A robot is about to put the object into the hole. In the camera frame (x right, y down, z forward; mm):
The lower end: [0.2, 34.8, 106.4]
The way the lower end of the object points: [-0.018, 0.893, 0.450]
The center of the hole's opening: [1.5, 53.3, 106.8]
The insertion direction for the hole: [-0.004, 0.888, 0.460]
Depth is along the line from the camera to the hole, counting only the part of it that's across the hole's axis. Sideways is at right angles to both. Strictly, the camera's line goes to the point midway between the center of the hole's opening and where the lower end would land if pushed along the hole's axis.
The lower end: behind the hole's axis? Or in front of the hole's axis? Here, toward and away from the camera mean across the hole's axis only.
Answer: behind

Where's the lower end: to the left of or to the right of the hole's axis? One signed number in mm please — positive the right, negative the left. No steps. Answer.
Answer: -2

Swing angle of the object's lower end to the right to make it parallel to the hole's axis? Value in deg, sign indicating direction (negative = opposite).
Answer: 1

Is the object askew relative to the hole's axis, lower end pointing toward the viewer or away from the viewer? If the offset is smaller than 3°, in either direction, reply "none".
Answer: none
